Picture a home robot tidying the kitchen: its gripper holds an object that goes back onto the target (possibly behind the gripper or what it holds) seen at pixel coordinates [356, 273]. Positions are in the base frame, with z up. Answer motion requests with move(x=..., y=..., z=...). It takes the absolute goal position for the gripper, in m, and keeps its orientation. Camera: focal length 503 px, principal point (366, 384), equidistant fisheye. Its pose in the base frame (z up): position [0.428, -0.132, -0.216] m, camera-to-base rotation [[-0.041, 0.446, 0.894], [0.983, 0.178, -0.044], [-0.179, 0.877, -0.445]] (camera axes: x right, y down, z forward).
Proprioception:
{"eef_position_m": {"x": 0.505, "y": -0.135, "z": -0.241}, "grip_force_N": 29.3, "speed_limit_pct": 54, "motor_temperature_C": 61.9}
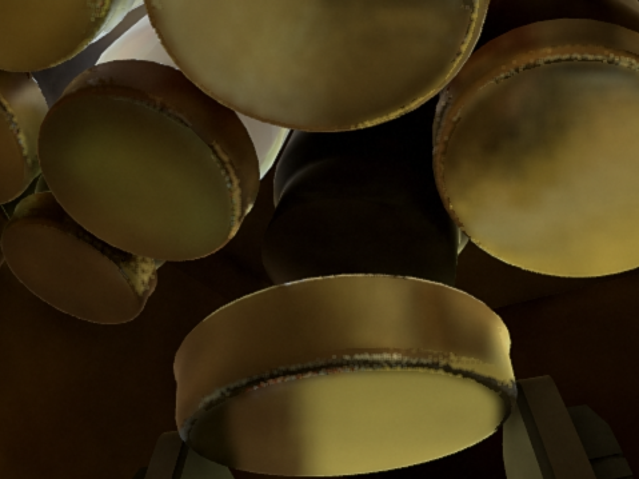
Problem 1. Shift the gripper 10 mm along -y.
move(x=0.505, y=-0.145, z=-0.241)

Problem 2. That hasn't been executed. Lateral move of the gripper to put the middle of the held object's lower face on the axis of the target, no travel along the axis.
move(x=0.522, y=-0.139, z=-0.241)
